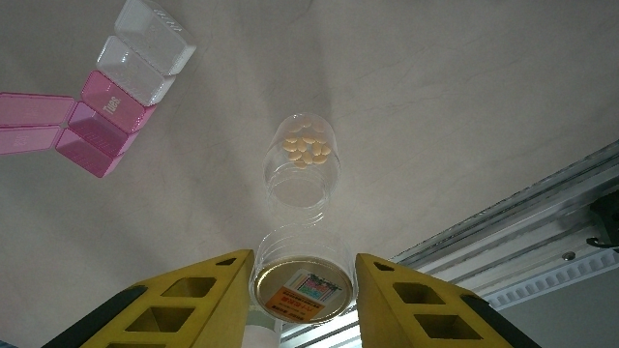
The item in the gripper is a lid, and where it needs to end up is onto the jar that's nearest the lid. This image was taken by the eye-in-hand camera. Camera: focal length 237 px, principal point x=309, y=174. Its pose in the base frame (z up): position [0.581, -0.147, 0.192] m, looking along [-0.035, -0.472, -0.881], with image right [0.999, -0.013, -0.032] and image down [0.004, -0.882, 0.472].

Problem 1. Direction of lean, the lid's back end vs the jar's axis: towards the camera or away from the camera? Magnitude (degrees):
2° towards
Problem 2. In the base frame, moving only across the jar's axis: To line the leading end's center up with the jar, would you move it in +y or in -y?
+y
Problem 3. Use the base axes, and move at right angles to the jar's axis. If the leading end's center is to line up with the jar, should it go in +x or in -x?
-x
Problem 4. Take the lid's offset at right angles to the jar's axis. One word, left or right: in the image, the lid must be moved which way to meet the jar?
left
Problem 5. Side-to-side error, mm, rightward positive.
6.2 mm
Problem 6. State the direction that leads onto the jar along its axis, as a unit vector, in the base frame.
[0.00, 0.00, -1.00]
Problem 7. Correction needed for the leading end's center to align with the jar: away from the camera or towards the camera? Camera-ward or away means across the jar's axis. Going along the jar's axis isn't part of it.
towards
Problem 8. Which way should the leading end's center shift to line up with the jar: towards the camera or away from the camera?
towards
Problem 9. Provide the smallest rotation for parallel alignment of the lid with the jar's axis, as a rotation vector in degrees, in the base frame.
[2, 0, 0]
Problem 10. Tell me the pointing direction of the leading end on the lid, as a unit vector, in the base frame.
[0.00, -0.03, -1.00]
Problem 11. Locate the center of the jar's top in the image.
x=296, y=203
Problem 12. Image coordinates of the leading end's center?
x=305, y=260
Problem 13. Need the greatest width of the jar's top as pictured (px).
65
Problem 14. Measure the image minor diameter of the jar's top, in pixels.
53
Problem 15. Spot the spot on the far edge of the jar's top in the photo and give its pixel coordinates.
x=294, y=229
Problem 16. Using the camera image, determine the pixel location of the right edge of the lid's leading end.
x=352, y=265
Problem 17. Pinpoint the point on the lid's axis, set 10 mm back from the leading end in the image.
x=303, y=281
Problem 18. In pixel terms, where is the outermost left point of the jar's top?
x=264, y=200
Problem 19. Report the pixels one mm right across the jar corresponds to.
2.0
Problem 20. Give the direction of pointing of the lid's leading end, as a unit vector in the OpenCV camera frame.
[0.03, -0.45, 0.89]
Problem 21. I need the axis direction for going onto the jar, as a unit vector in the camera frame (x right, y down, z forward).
[0.03, -0.47, 0.88]
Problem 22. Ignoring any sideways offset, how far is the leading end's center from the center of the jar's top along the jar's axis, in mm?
31.4 mm
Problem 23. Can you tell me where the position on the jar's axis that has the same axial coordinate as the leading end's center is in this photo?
x=290, y=250
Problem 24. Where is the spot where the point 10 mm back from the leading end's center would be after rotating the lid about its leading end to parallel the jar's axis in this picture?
x=303, y=282
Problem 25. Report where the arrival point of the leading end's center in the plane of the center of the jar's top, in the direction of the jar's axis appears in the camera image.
x=308, y=213
